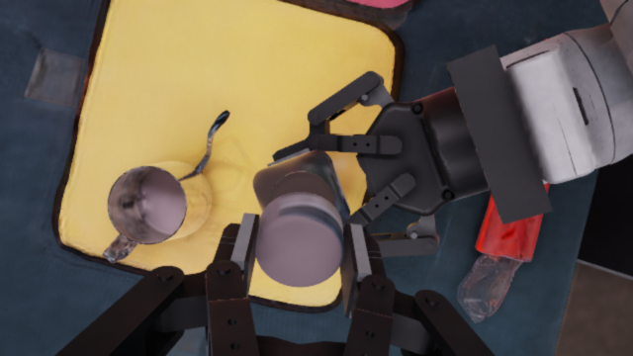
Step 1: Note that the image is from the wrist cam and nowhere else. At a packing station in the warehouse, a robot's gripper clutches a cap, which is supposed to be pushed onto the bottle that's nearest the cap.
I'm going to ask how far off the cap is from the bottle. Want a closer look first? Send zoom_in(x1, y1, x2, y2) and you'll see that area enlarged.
zoom_in(240, 140, 390, 290)
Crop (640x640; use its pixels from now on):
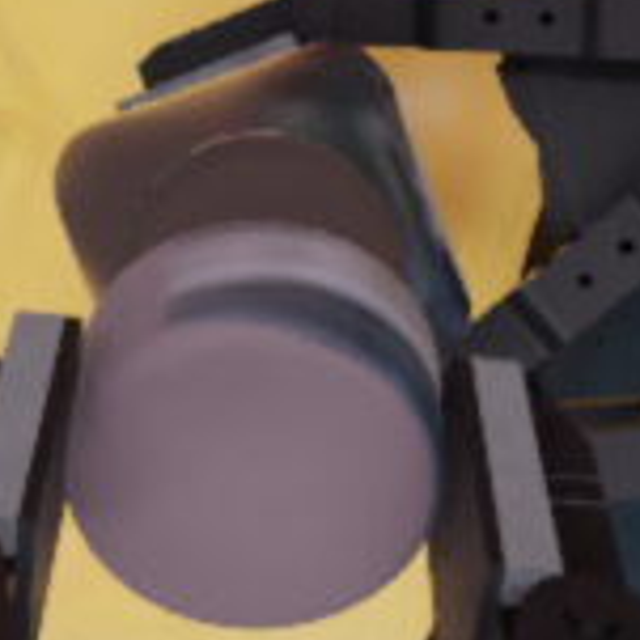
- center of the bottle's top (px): [263, 287]
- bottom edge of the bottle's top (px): [263, 419]
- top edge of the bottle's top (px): [263, 154]
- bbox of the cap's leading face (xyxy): [79, 218, 437, 521]
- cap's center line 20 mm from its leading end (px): [253, 485]
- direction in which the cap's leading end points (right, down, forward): [0.00, -0.45, 0.89]
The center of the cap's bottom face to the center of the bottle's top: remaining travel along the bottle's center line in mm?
Unclear from nearly end-on: about 0 to 24 mm. A look from the side would help.
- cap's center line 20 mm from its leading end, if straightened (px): [256, 401]
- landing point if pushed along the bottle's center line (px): [261, 355]
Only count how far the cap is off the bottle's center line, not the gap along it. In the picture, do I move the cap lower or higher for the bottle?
Move it higher in the picture.
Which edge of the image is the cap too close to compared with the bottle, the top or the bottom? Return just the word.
bottom
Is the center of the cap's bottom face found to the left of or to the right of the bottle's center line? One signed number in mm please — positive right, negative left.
0
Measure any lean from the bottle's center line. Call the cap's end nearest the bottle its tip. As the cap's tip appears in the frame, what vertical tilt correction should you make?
Tip tilted down
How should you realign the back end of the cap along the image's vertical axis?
Tilt it up
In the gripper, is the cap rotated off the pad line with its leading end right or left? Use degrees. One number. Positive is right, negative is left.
0
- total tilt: 26 degrees
